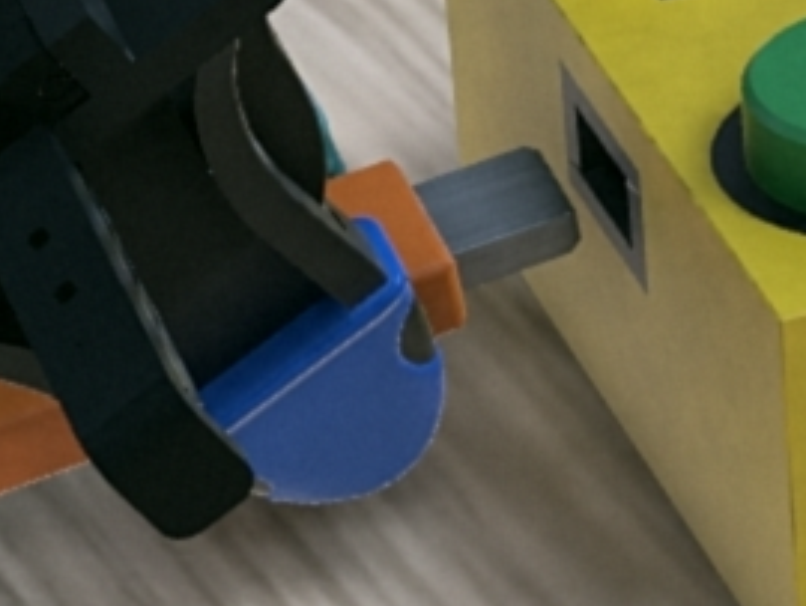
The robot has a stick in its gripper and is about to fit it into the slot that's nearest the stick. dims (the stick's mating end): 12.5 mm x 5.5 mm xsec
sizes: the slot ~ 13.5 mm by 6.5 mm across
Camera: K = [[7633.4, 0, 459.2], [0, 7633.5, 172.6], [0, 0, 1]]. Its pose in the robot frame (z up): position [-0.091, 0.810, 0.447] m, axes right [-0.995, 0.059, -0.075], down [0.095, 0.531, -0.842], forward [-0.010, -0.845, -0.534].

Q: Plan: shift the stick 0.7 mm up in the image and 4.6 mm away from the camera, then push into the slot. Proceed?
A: No. That move goes the wrong way. Swing the stick's tail end 6° up in the image and 5° toward the camera, pivoting on its leading end. Turn it 6° counterclockwise, as seen from its tail end. Shift the stick 0.7 mm up in the image and 4.6 mm toward the camera. Then slide it straight in.
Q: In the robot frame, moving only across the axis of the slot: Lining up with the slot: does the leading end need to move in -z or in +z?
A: +z
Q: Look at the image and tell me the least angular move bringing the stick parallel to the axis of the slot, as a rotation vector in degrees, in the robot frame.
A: [2, -7, 1]
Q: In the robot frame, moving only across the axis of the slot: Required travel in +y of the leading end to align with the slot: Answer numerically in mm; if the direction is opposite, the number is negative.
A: 3.3
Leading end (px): [561, 194]
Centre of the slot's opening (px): [603, 176]
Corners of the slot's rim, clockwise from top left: [576, 109], [626, 180], [630, 244], [581, 173]
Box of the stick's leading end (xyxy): [536, 139, 586, 249]
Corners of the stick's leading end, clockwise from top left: [536, 139], [578, 209], [586, 249], [544, 179]
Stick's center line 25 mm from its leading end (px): [332, 276]
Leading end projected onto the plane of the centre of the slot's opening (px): [594, 186]
